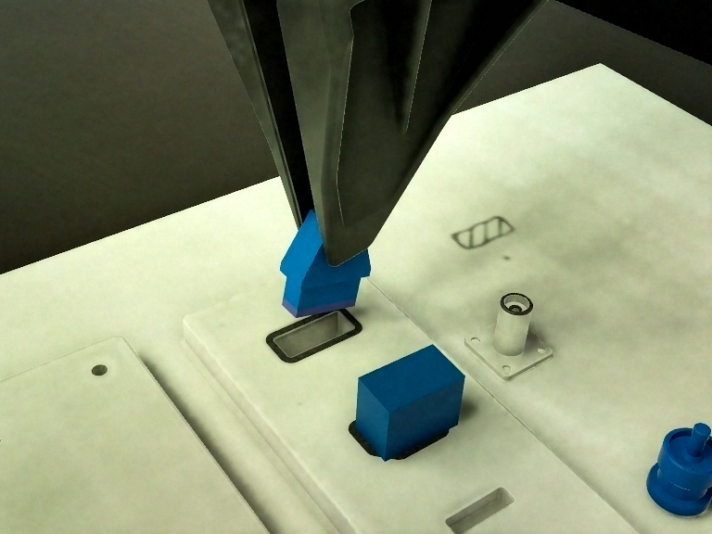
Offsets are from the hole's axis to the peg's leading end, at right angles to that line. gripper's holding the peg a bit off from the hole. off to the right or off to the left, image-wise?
to the right

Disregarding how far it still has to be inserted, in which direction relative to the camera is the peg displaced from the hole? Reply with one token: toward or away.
away

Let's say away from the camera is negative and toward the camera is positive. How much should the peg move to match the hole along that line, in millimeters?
+3.6 mm

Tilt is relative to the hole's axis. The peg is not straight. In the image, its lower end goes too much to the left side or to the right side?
left

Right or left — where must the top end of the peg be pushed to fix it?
It must be pushed to the left.

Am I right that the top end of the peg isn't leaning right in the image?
No

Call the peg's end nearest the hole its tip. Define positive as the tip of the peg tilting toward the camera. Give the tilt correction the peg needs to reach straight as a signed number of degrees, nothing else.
-11

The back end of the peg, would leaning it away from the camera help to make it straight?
No
